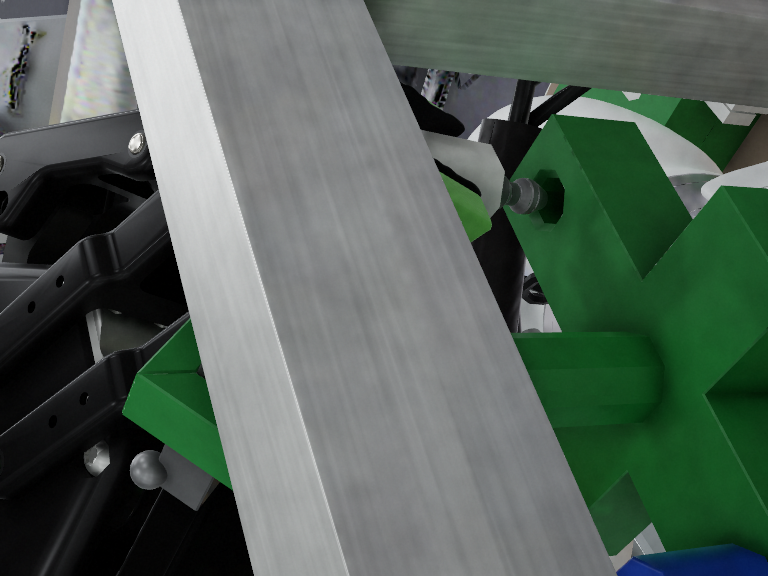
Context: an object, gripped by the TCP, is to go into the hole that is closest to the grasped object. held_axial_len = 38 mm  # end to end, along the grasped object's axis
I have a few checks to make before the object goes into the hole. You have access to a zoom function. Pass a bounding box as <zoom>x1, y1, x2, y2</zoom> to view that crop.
<zoom>440, 110, 590, 260</zoom>
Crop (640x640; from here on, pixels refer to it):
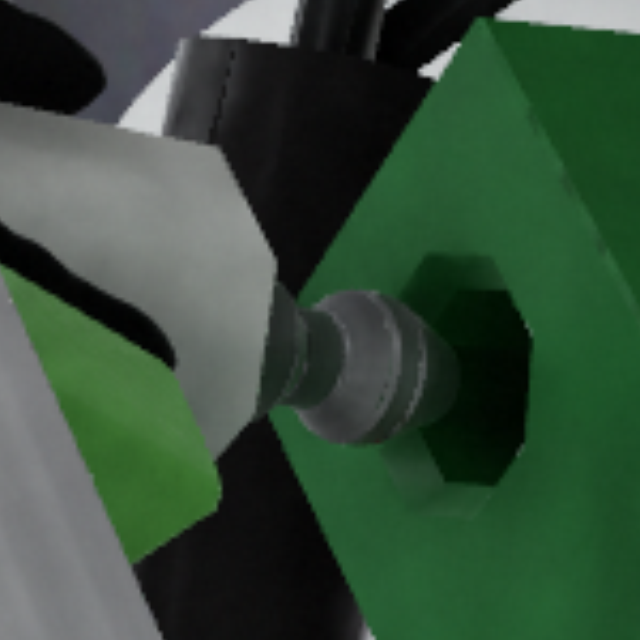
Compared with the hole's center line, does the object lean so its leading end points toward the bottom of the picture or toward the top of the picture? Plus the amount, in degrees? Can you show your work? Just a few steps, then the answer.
Leading end at (434, 381)
10 mm back along its center line: (272, 352)
If it were straight, that would be at (252, 371)
The difference has a component of 19.8 px toward the top of the picture
At about 22.49 px/mm, that's 19.8 / 22.49 = 0.9 mm
Its rear end leans asin(0.9 / 10) = 5° that way, so its leading end points toward the bottom of the picture
=> 5° down
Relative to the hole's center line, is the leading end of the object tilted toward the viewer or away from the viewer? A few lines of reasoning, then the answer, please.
If it were straight, the object would be seen about 54° from end-on
It's seen about 47° from end-on
Its rear end leans 54 - 47 = 7° toward the viewer, so its leading end points away from the viewer
=> Away
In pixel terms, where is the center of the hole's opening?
(449, 385)
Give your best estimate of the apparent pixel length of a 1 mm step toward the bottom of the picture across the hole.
21.9
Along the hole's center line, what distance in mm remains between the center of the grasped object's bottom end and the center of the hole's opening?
0.8 mm
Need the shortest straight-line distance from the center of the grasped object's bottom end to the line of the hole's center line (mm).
0.1
